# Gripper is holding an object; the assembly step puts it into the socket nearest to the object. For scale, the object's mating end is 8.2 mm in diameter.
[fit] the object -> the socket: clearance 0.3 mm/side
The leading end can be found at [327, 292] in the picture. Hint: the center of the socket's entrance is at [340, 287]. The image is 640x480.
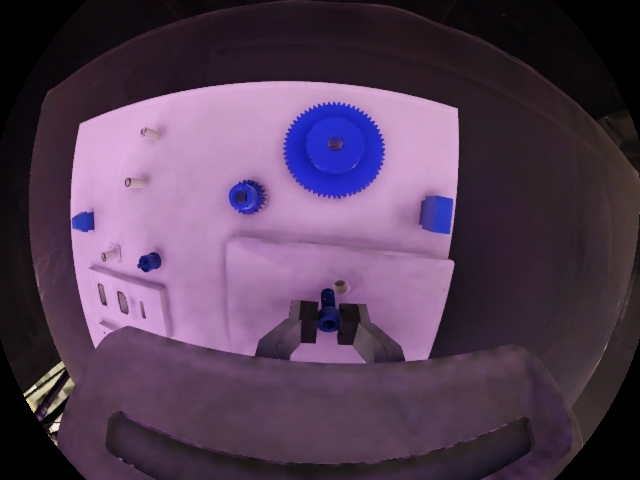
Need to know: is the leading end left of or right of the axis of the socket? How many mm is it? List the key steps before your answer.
Leading end at [327, 292], socket at [340, 287]
Gap along the axis ≈ 1.3 mm
Pushed straight in, it lands at [327, 292]
Its miss has a component of 13.5 px left
Scale that way ≈ 1.62 px/mm
Offset = 13.5 / 1.62 = 8.3 mm
Answer: 8.3 mm left
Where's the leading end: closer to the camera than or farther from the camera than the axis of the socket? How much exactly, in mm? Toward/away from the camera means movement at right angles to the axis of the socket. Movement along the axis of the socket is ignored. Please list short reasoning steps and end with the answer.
Leading end at [327, 292], socket at [340, 287]
Gap along the axis ≈ 1.3 mm
Pushed straight in, it lands at [327, 292]
Its miss has a component of 3.9 px farther from the camera
Scale that way ≈ 1.5 px/mm
Offset = 3.9 / 1.5 = 2.6 mm
Answer: 2.6 mm farther
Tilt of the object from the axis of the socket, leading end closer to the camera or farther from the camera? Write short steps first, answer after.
If it were straight, the object would be seen about 22° from end-on
It's seen about 38° from end-on
Its back end leans 38 - 22 = 16° farther from the camera, so its leading end points closer to the camera
Answer: closer
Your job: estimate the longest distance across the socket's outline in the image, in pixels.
15
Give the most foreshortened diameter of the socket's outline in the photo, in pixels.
13
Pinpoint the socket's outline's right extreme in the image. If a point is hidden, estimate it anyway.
[348, 286]
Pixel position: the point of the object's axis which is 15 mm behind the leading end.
[328, 309]
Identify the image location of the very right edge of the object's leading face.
[334, 292]
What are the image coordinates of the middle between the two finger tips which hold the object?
[327, 309]
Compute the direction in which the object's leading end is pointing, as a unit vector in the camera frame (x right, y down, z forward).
[0.01, -0.41, 0.91]
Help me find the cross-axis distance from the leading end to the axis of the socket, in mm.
8.7
